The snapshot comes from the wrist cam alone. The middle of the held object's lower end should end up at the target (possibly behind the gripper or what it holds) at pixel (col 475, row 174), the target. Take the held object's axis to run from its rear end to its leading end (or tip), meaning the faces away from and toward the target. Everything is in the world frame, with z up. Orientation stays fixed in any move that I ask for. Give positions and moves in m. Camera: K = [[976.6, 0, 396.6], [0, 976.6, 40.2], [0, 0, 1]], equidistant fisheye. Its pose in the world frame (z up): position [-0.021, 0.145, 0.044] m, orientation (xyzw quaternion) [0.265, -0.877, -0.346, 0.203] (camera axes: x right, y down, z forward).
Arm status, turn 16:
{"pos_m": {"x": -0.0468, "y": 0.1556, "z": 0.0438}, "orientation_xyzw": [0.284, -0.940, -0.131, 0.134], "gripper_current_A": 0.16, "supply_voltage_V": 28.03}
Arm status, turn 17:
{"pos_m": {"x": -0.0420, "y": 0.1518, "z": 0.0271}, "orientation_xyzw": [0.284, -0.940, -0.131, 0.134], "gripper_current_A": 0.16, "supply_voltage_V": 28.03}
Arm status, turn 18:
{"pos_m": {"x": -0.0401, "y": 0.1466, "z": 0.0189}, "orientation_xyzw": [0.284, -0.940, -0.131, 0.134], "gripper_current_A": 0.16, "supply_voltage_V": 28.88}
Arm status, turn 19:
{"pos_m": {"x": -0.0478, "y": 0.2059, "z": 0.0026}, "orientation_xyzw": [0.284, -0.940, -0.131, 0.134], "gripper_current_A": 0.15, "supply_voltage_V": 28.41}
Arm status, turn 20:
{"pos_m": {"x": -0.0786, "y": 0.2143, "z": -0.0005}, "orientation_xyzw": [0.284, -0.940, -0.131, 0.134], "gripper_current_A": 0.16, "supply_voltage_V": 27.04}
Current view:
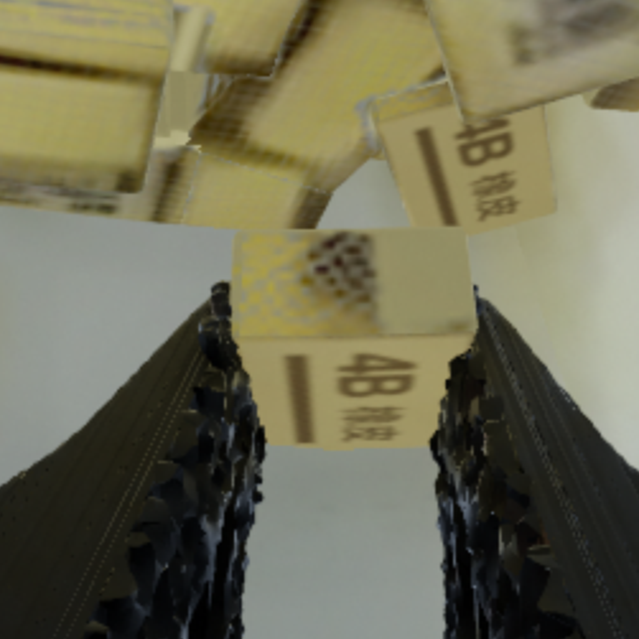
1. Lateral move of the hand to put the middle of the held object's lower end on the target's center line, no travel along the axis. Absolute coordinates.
{"x": -0.0917, "y": 0.2043, "z": -0.0005}

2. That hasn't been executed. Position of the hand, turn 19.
{"x": -0.0478, "y": 0.2059, "z": 0.0026}

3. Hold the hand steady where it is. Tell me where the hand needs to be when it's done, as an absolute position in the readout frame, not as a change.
{"x": -0.0786, "y": 0.2143, "z": -0.0005}
